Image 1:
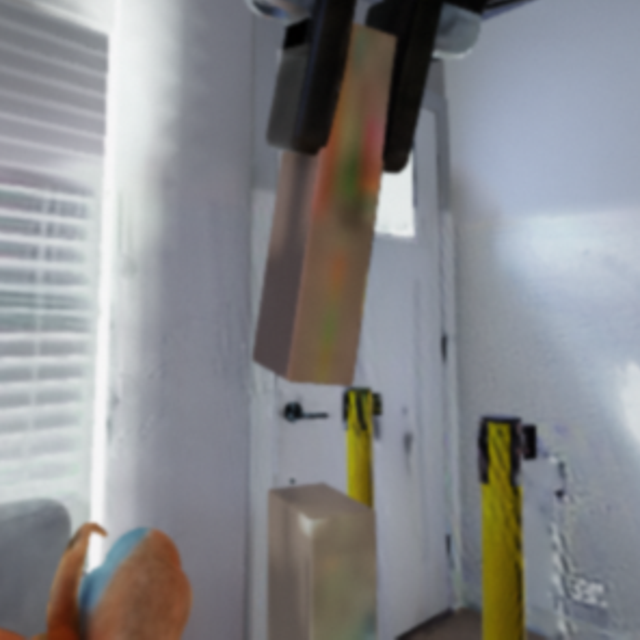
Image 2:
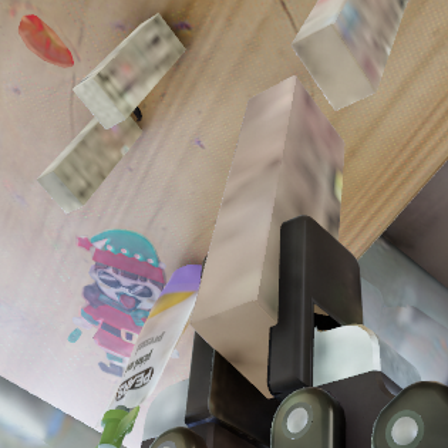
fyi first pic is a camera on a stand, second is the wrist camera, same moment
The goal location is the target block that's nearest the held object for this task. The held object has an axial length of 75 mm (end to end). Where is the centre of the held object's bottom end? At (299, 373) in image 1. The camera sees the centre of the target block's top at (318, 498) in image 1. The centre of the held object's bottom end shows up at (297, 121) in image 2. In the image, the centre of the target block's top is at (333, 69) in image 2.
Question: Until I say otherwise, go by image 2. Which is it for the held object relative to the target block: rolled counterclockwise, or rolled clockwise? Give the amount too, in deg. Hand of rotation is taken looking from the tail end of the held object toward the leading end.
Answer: 1° clockwise

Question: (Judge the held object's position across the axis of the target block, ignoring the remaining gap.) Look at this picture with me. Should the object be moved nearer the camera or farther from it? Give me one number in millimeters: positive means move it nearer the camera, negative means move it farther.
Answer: +3.2 mm

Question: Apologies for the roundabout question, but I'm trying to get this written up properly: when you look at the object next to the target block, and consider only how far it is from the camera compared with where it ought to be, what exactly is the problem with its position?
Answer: It's too far from the camera

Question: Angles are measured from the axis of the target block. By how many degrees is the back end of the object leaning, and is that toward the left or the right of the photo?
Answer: 9°, toward the right.

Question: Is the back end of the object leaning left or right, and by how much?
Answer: Right, 9°

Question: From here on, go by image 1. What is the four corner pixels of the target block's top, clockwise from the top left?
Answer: (266, 488), (324, 481), (377, 509), (310, 519)

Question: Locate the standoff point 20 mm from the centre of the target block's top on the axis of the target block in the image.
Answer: (317, 405)

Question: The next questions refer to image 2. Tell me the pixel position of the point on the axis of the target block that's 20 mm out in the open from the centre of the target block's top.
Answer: (318, 103)

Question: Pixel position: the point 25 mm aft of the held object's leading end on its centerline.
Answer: (288, 180)

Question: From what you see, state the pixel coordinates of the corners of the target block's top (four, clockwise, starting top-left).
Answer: (289, 45), (332, 22), (377, 93), (334, 112)

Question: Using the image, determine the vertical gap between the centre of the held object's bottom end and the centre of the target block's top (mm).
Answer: 27.2

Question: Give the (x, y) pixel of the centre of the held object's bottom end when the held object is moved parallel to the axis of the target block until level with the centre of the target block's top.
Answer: (320, 73)

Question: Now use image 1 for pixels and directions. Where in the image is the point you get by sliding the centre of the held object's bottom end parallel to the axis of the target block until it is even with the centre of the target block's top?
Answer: (299, 500)
